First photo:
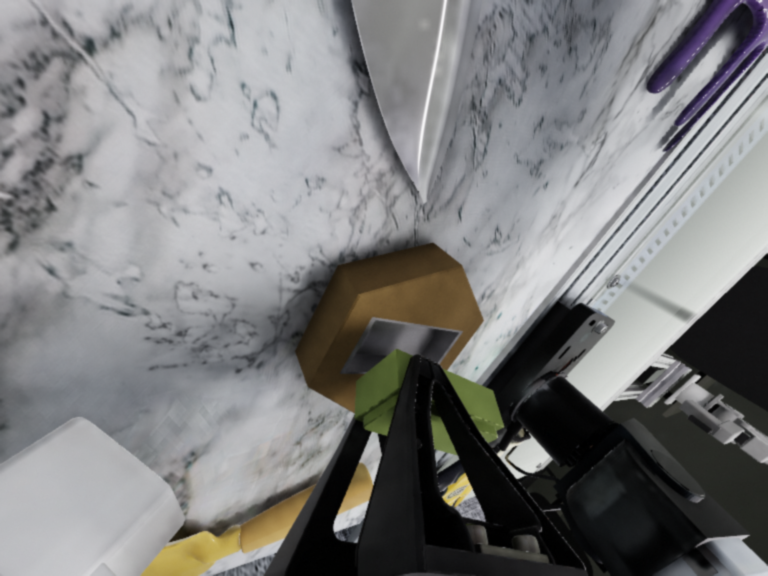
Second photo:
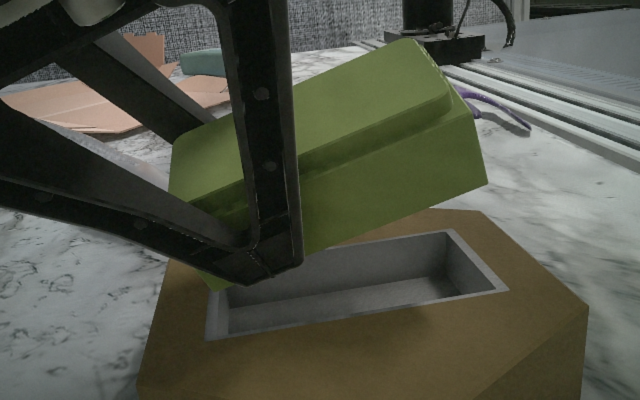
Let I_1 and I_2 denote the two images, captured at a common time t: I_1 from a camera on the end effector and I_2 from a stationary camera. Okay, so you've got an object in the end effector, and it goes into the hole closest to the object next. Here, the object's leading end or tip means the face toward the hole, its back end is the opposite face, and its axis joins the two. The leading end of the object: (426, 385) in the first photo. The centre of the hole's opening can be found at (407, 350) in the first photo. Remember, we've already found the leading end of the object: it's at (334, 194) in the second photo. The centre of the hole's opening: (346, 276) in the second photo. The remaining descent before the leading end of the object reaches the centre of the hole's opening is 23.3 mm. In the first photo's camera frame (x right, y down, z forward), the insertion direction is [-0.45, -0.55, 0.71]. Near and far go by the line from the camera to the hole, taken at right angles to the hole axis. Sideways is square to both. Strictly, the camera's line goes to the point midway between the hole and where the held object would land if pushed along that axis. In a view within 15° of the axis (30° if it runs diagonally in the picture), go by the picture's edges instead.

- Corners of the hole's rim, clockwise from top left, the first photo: (375, 320), (459, 332), (430, 372), (345, 371)
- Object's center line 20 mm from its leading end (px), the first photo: (432, 426)
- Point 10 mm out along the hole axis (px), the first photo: (416, 363)
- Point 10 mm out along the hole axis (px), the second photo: (343, 241)
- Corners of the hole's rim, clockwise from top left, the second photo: (220, 266), (445, 231), (497, 289), (216, 336)
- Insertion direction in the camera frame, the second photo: [0.10, 0.93, 0.36]
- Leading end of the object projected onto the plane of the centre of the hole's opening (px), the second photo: (342, 281)
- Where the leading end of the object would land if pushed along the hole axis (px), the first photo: (403, 353)

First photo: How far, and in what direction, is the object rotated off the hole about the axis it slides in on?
3.5 degrees clockwise

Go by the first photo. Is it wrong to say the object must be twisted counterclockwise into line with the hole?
No

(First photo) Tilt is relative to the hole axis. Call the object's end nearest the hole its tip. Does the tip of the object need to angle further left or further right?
Further left

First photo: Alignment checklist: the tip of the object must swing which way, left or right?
left

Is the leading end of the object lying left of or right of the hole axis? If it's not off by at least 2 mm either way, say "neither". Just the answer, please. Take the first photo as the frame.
Left

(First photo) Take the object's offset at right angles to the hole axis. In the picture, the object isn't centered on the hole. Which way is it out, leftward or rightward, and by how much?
Leftward, 2.5 mm

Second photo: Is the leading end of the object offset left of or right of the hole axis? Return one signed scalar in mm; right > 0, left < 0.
-1.1

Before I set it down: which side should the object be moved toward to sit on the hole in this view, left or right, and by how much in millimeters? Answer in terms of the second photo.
Right, 1.1 millimeters

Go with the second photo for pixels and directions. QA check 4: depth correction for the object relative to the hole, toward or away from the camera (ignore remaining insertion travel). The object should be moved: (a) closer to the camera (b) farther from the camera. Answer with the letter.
b

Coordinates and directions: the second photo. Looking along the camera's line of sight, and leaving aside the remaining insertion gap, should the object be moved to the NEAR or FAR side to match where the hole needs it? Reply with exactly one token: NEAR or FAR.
FAR
